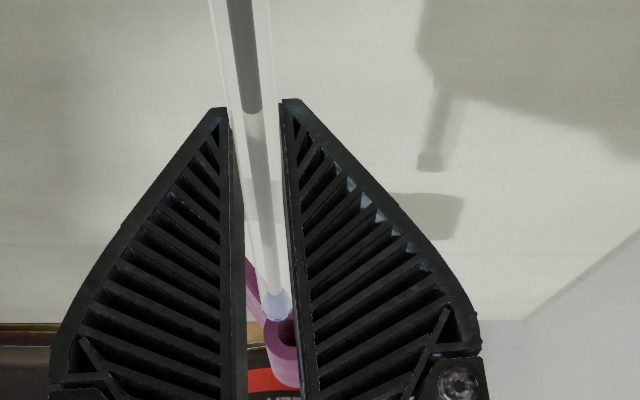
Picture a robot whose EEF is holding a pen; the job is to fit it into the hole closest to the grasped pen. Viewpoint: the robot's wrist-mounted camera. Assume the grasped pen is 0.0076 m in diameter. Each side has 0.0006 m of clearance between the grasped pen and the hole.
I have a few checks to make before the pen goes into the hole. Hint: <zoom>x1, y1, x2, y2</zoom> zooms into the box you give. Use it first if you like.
<zoom>220, 230, 360, 370</zoom>
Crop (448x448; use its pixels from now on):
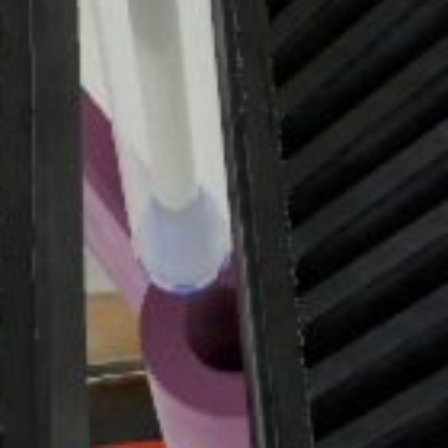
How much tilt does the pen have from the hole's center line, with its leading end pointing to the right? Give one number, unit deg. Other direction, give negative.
-1.3
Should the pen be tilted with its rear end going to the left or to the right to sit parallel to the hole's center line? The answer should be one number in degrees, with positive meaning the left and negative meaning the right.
1.3
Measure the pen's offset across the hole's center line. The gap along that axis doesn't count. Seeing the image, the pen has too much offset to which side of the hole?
The left
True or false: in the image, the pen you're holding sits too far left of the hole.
True
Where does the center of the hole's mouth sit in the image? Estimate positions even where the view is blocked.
[234, 322]
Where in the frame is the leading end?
[183, 251]
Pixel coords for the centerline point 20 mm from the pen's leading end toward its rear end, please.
[171, 152]
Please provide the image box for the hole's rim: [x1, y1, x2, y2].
[182, 273, 286, 372]
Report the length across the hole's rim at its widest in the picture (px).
105
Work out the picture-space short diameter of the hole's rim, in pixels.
98
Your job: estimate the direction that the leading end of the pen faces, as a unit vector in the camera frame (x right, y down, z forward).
[0.00, 0.48, 0.88]
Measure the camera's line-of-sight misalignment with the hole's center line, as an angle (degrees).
18.2
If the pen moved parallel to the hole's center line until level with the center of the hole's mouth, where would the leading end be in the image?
[197, 325]
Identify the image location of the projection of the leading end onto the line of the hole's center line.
[223, 248]
